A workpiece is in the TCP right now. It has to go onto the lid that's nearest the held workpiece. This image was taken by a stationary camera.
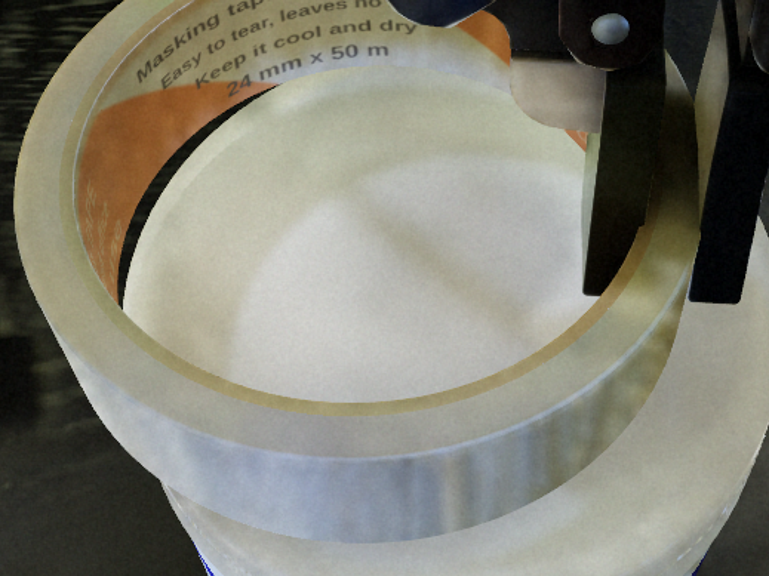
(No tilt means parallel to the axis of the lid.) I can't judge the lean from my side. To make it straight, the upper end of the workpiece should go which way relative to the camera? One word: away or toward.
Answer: toward
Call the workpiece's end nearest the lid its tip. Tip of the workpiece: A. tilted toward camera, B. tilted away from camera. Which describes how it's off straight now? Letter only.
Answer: A
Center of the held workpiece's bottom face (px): [375, 258]
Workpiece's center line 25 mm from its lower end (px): [363, 151]
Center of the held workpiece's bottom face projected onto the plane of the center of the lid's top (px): [378, 291]
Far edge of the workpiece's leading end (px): [373, 31]
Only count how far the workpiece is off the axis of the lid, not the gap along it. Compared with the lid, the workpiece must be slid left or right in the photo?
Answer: Right
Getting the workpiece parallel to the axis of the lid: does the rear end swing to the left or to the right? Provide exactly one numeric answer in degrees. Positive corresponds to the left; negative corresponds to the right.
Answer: -1
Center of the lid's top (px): [458, 274]
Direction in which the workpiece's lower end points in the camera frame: [0.00, 0.52, 0.86]
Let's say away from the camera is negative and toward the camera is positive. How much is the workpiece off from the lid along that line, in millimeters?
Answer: +3 mm
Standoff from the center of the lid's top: 1.0 cm
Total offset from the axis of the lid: 1.3 cm
